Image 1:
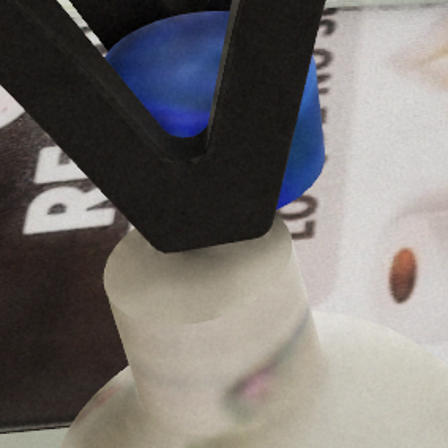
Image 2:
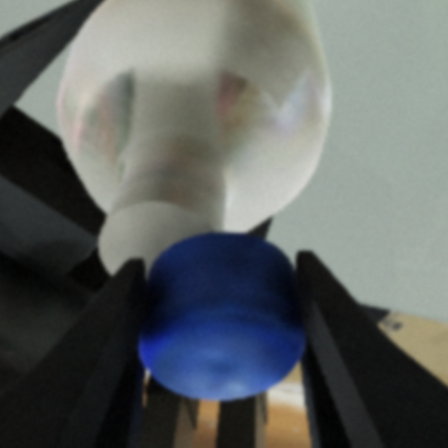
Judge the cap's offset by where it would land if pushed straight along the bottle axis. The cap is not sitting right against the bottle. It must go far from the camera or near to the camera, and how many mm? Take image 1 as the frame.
Near to the camera, by 11.8 mm.

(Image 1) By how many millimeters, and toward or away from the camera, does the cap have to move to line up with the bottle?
11.8 mm toward the camera.

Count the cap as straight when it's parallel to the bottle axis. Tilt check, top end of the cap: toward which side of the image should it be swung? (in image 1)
Left

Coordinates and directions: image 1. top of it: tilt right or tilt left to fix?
left

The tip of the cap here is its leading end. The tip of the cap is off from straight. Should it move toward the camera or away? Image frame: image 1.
away

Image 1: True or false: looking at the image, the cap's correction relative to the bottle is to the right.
False
